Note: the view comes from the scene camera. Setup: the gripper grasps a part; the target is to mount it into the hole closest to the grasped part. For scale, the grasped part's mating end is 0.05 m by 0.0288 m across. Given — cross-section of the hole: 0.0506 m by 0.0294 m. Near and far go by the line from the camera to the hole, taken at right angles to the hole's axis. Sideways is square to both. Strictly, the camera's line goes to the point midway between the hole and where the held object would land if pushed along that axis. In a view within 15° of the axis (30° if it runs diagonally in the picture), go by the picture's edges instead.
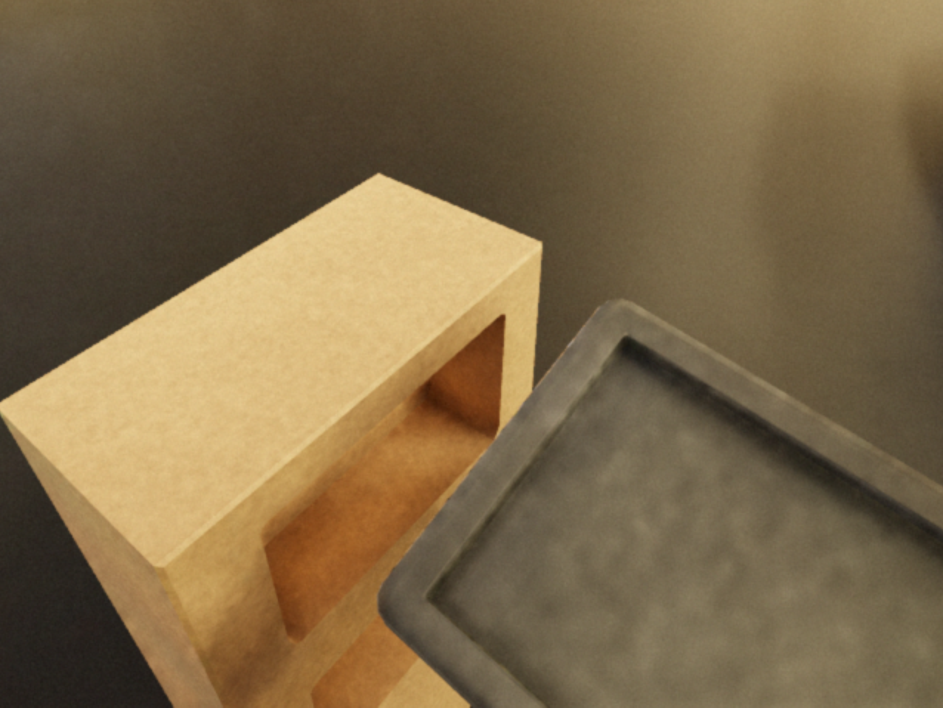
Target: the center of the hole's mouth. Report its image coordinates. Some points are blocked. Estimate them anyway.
[403, 472]
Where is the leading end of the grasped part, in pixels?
[504, 468]
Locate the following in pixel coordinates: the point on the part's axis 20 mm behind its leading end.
[633, 564]
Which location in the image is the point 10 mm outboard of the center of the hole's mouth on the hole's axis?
[456, 508]
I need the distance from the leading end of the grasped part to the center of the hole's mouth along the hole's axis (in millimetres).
14.8
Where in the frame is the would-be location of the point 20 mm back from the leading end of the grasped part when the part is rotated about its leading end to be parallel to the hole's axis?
[638, 552]
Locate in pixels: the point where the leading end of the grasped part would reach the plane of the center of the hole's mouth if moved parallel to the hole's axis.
[422, 417]
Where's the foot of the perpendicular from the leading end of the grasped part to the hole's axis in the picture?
[483, 527]
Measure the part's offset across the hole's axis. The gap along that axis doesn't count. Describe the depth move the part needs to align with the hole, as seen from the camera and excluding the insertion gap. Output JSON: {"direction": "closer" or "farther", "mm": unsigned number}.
{"direction": "farther", "mm": 4.6}
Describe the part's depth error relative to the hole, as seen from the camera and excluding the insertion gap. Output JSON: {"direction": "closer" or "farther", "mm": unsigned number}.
{"direction": "closer", "mm": 4.6}
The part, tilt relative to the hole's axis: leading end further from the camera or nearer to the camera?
Nearer
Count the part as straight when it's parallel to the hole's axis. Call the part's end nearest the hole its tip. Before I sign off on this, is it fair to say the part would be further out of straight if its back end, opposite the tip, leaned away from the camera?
Yes
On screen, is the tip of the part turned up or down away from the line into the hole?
up
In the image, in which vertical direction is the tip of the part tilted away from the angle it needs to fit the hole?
Up
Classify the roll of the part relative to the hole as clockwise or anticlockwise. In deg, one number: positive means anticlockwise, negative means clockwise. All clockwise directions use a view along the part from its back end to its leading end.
20
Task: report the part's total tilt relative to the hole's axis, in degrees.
7
